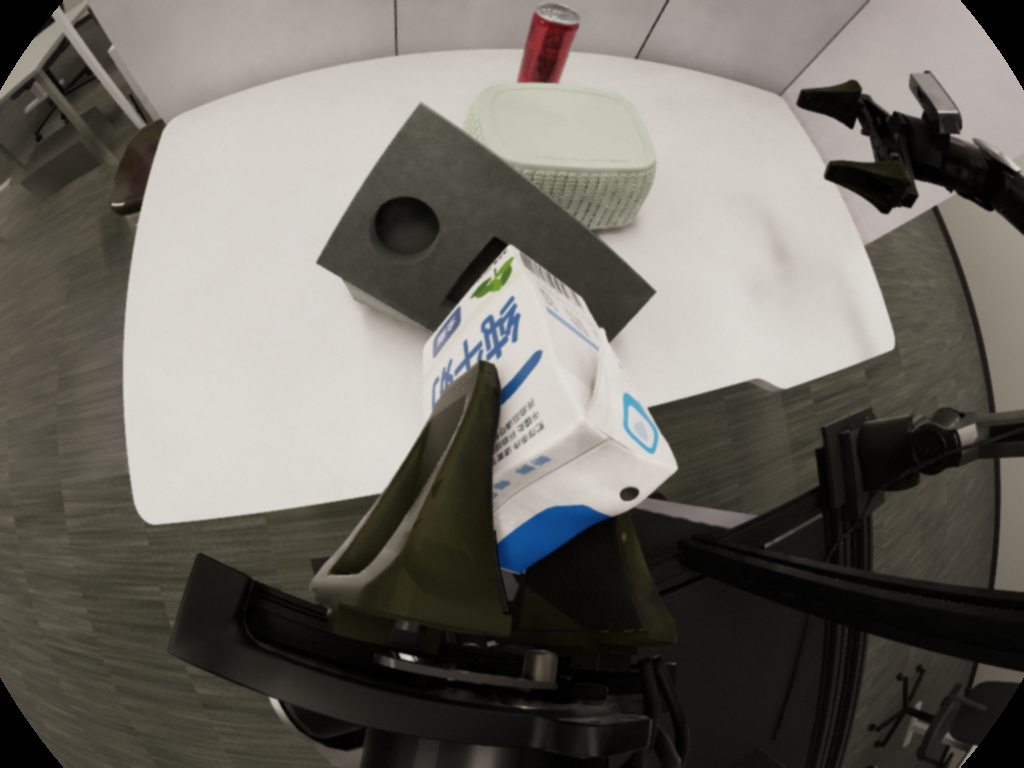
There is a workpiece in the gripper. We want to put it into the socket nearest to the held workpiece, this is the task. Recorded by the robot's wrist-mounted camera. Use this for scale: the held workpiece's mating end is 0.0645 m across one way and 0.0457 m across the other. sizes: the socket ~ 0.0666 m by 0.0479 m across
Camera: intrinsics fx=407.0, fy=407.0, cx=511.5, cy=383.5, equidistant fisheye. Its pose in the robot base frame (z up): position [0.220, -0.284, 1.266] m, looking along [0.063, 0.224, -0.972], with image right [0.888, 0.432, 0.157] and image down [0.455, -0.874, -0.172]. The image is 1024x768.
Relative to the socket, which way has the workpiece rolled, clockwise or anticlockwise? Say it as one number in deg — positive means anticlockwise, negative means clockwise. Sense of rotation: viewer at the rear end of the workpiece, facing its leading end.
-1

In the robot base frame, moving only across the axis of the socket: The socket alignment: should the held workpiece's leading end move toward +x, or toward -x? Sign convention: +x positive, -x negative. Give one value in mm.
16

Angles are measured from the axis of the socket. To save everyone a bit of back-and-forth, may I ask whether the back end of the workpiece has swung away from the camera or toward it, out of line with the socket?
Away

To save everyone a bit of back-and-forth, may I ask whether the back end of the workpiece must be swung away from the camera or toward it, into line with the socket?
Toward

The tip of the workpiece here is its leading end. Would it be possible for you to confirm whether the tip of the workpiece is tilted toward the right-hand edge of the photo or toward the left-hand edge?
It is tilted toward the right-hand edge.

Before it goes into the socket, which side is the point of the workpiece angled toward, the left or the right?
It's angled toward the right.

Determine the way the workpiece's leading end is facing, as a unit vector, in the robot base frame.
[-0.33, 0.66, -0.68]
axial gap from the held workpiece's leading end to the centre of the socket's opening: 104 mm
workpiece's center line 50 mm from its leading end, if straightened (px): (518, 377)

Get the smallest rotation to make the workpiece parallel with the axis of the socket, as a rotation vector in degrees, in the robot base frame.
[-4, 0, 1]

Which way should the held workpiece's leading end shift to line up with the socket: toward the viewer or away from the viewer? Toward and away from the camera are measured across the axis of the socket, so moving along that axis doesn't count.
away

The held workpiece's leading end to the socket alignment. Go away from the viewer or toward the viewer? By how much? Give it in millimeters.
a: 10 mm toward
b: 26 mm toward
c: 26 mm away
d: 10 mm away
c
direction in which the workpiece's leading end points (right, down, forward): [-0.12, -0.61, 0.78]
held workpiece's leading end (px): (500, 318)
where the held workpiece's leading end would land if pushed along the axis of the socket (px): (481, 255)
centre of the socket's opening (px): (491, 288)
